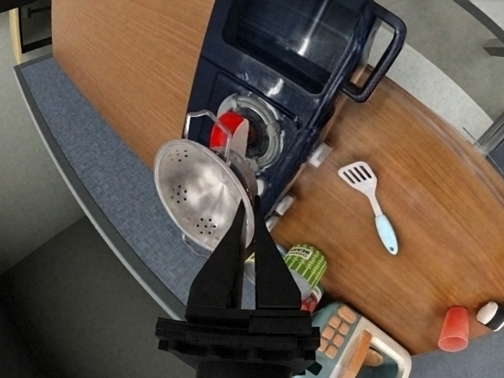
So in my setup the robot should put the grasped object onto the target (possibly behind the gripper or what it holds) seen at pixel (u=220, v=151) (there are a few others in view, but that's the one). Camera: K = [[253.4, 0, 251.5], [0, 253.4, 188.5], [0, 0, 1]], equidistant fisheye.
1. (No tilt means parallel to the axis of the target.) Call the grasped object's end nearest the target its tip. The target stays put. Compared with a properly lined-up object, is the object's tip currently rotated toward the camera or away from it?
The tip is rotated 4° away from the camera.

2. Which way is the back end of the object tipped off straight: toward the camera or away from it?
The back end is tipped toward the camera.

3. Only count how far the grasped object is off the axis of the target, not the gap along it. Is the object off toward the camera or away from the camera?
toward the camera

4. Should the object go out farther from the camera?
Yes

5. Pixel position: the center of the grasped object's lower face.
(227,180)

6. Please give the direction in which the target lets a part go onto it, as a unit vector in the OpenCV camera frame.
[0.58, -0.48, 0.66]

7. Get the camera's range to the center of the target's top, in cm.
23.9 cm

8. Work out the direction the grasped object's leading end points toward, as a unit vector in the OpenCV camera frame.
[0.53, -0.47, 0.71]

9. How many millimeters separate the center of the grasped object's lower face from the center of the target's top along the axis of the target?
24 mm

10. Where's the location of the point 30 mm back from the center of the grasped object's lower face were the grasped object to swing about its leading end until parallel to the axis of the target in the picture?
(202,197)

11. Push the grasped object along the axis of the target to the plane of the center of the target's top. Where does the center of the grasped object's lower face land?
(244,168)
